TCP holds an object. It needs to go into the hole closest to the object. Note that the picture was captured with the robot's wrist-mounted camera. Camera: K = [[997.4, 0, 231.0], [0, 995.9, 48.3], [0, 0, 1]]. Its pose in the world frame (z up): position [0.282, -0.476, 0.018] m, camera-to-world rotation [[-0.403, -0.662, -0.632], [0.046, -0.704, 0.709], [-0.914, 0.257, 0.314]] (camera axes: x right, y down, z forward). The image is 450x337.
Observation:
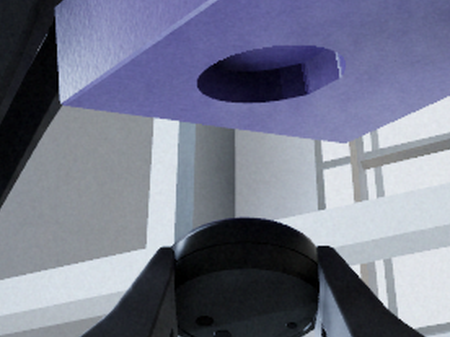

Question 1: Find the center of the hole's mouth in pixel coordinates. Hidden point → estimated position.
x=272, y=76
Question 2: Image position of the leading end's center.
x=242, y=250
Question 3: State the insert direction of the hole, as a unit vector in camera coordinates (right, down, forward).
[-0.12, -0.91, 0.39]
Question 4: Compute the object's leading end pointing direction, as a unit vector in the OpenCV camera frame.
[-0.01, -0.72, 0.70]
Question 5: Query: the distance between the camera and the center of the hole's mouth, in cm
20.5 cm
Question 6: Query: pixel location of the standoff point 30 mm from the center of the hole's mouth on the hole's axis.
x=293, y=219
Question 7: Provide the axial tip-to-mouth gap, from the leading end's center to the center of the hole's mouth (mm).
36 mm
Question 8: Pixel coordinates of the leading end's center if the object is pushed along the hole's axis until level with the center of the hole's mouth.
x=219, y=69
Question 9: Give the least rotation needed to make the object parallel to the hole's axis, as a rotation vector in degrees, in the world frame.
[-2, 1, -21]
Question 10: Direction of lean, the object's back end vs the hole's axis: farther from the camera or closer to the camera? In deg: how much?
closer, 21°
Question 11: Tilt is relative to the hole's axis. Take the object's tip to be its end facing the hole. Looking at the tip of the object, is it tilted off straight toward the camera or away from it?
Away
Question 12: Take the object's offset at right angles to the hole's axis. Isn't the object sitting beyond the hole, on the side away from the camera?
No
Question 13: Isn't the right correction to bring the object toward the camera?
No
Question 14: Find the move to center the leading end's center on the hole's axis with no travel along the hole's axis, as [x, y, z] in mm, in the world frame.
[-9.5, 4.2, -7.3]
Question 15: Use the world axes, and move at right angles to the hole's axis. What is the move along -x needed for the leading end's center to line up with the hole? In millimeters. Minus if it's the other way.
9
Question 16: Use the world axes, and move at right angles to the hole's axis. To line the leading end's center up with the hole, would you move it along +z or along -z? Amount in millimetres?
-z, 7 mm
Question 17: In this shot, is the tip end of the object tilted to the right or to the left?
It's tilted to the right.
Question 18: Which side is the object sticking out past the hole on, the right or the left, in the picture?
left
